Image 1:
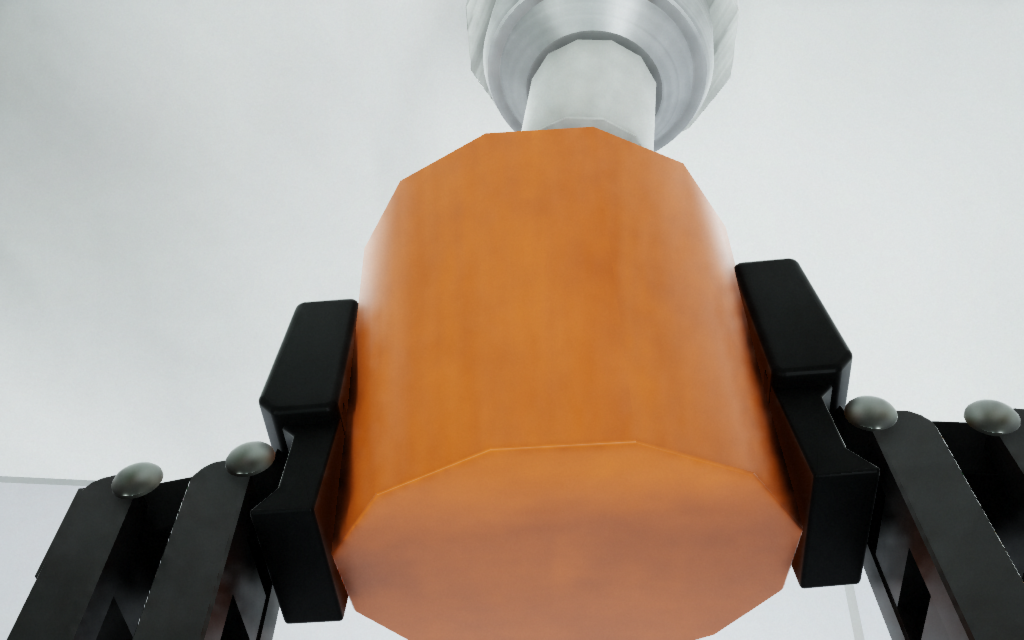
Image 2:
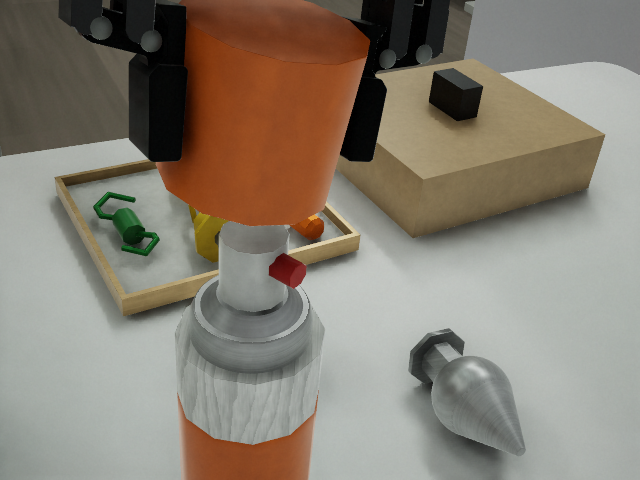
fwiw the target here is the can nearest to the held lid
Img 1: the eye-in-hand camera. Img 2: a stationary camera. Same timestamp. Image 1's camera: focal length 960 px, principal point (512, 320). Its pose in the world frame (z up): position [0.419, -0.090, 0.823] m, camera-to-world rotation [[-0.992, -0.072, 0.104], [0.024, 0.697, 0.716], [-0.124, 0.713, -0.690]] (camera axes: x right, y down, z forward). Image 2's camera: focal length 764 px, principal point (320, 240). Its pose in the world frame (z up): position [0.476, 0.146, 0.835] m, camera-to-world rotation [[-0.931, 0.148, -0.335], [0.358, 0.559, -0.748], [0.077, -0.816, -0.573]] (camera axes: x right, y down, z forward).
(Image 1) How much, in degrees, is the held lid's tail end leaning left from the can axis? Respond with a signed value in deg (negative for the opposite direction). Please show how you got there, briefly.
Leading end at (545, 269)
30 mm back along its center line: (560, 482)
If it were straight, that would be at (515, 474)
The difference has a component of 46.2 px right
At about 10.06 px/mm, that's 46.2 / 10.06 = 4.6 mm
Its tail end leans asin(4.6 / 30) = 9° that way, so its leading end points left
Final answer: -9
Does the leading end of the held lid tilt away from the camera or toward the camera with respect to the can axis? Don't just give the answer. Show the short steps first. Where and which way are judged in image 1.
If it were straight, the held lid would be seen about 43° from end-on
It's seen about 45° from end-on
Its tail end leans 45 - 43 = 2° away from the camera, so its leading end points toward the camera
Final answer: toward
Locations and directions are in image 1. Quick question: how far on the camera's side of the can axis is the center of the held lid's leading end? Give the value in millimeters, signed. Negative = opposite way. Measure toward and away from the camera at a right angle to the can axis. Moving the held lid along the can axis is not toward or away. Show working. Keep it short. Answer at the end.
Image 1: leading end at (545, 269), can at (583, 175)
Image 2: leading end at (244, 177), can at (254, 233)
Let g be the gap along the axis, d the offset away from image 1's camera, and s the offset to the right in image 1
s ≈ -3.2 mm
In image 1 it looks 11.7 mm out along the axis: 0.61 g + 0.8 d + 0.02 s = 11.7
In image 2 it looks 13.9 mm out along the axis: 0.82 g - 0.56 d + 0.13 s = 13.9
Solving: g = 18.1 mm, d = 0.9 mm
Final answer: -0.9
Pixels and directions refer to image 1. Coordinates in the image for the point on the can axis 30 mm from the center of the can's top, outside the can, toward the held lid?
(564, 339)
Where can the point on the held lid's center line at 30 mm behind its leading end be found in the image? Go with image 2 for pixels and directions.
(267, 64)
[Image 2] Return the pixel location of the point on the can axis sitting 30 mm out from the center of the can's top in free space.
(257, 131)
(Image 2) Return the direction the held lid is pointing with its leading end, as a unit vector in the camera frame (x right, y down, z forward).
[-0.23, 0.80, 0.55]
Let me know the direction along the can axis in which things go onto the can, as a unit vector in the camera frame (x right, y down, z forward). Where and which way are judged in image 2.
[-0.08, 0.82, 0.57]
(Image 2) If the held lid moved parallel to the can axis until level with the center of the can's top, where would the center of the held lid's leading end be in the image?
(243, 236)
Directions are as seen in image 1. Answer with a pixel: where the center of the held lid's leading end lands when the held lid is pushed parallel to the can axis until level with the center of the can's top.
(559, 178)
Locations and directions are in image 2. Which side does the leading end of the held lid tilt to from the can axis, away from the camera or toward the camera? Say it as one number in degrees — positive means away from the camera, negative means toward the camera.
0
